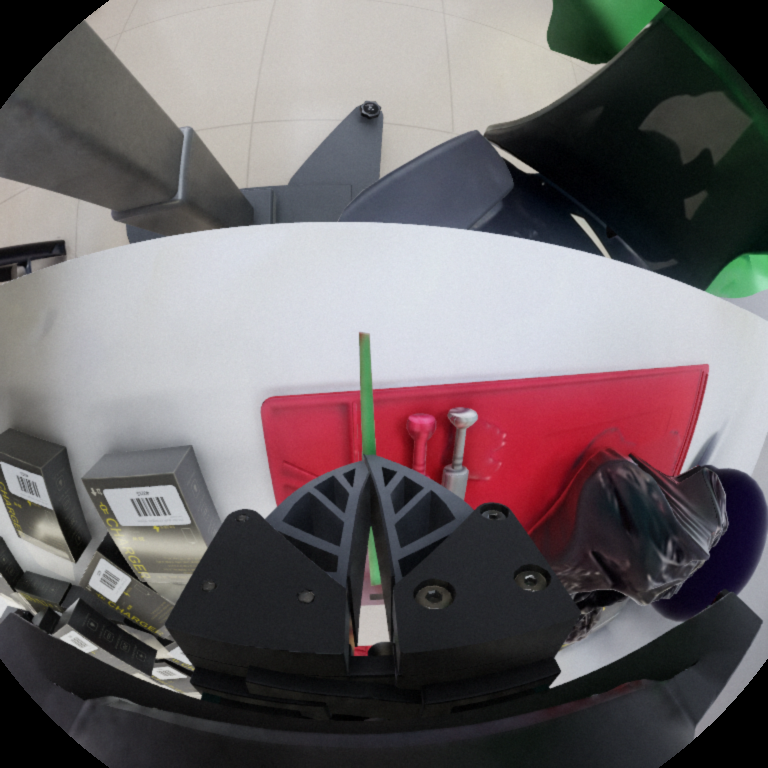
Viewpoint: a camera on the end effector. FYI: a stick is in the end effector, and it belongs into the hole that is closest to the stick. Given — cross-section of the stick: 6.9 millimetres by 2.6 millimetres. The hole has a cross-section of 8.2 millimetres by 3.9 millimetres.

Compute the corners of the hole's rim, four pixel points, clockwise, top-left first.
(369, 594), (385, 593), (386, 599), (369, 600)

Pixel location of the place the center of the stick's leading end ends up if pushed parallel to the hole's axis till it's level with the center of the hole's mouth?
(377, 587)

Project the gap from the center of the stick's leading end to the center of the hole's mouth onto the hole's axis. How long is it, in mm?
2.6 mm

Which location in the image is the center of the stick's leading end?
(376, 584)

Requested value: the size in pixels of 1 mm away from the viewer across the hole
1.5

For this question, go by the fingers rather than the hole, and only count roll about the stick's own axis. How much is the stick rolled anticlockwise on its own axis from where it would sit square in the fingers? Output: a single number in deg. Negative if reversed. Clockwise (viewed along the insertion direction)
0

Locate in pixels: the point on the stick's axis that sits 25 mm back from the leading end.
(374, 554)

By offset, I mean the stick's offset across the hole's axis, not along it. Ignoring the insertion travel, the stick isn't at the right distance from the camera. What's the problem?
It's too far from the camera.

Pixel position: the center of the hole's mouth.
(377, 596)

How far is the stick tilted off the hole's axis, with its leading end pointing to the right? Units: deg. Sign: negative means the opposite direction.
0

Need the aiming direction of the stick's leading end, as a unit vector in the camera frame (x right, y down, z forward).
[0.02, 0.94, 0.33]

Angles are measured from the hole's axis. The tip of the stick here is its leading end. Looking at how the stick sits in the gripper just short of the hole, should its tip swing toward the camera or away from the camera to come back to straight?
Its tip should swing 2° toward the camera.
